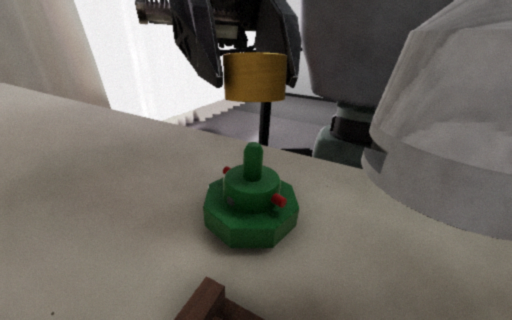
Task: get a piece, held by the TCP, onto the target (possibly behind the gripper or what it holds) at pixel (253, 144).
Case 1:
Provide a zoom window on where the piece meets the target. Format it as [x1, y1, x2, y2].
[180, 20, 330, 170]
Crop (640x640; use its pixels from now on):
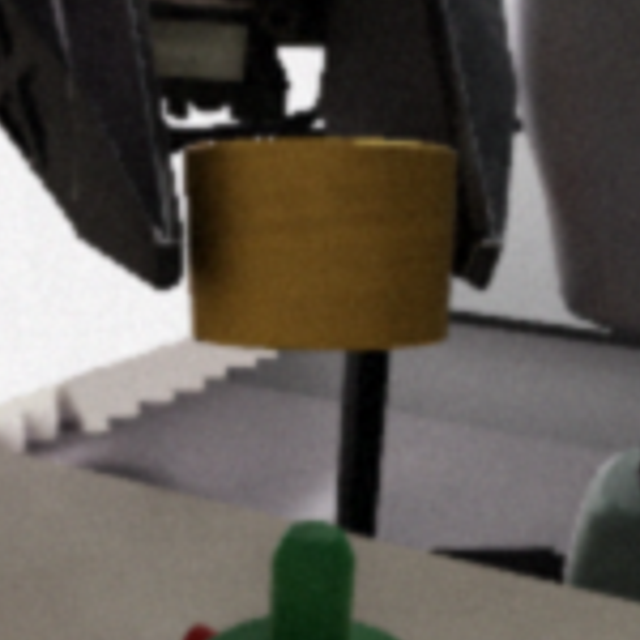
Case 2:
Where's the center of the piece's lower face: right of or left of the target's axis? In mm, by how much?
0 mm
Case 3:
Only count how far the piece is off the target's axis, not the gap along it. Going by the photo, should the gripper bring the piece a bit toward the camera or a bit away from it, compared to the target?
A bit toward the camera, 7 mm.
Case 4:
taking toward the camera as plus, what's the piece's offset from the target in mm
-7 mm
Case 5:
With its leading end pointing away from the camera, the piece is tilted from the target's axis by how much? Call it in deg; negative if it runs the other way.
-7
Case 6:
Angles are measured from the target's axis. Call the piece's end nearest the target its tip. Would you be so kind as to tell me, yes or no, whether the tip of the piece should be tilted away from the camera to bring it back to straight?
Yes
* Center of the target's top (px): (314,530)
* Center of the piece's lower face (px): (319,336)
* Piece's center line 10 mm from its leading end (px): (319,230)
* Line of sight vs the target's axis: 66°
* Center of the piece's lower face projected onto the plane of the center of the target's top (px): (311,503)
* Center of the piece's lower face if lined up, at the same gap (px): (323,354)
